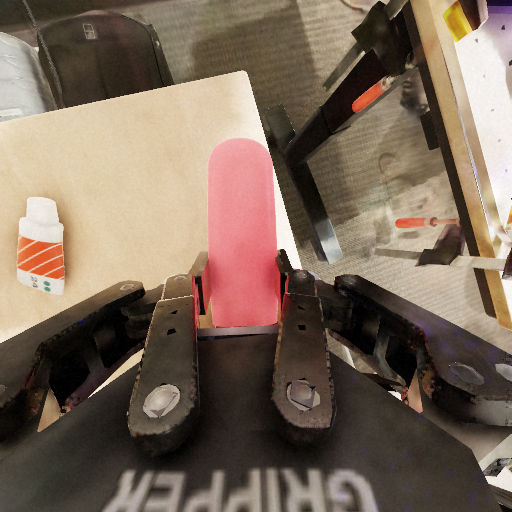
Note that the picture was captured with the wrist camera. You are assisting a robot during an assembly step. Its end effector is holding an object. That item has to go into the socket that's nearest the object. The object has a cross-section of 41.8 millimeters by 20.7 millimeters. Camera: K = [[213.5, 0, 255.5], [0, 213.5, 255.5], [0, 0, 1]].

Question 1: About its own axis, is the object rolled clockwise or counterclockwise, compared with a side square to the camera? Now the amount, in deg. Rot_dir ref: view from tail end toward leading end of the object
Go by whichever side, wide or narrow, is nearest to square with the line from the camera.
Clockwise, 1°
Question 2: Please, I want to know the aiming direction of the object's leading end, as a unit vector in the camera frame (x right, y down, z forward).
[0.01, 0.94, 0.34]
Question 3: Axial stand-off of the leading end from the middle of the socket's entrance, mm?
1.3 mm
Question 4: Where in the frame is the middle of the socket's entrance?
[248, 316]
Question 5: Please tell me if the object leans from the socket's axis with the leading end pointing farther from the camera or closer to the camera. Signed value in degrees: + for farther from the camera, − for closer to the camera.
-1
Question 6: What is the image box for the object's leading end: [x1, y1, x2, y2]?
[211, 306, 278, 327]
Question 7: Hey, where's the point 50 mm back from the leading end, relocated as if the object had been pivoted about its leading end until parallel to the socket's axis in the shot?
[243, 245]
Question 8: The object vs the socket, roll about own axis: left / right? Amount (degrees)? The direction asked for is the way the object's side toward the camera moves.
Left, 8°
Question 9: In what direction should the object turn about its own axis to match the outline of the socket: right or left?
Right
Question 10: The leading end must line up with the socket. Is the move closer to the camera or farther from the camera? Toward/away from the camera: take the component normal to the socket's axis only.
Farther
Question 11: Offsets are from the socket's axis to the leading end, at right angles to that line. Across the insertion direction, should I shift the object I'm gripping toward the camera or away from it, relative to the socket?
I should shift it away from the camera.
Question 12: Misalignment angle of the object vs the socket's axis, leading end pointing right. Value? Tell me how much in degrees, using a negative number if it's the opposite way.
0
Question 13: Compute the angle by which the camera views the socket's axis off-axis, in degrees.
53°
